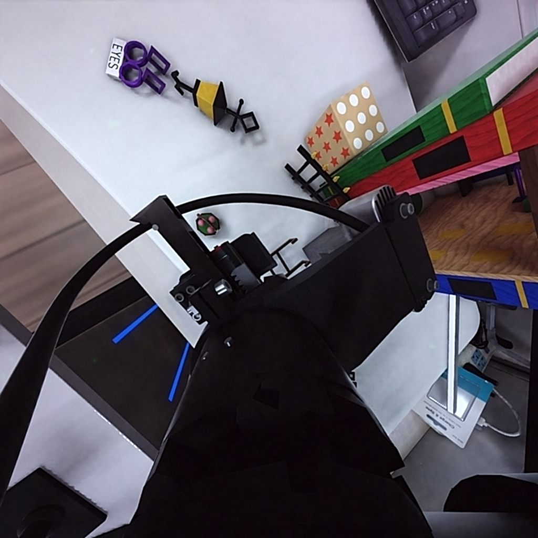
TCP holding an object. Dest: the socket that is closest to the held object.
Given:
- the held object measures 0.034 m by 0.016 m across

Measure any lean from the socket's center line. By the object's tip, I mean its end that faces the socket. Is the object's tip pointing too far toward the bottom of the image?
No
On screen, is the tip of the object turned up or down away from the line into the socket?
up
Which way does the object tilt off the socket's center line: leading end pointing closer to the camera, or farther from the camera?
farther
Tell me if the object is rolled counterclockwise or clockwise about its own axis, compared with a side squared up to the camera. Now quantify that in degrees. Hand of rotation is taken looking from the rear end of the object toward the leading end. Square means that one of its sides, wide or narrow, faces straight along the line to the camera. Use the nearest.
clockwise, 21 degrees
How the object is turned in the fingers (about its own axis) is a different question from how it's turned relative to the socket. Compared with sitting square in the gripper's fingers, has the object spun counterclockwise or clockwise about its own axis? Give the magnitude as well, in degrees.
clockwise, 5 degrees
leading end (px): [300, 250]
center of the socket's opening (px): [330, 265]
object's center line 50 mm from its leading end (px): [267, 277]
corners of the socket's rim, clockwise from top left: [318, 253], [328, 252], [342, 278], [332, 276]
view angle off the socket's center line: 63 degrees
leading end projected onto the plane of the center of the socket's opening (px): [312, 240]
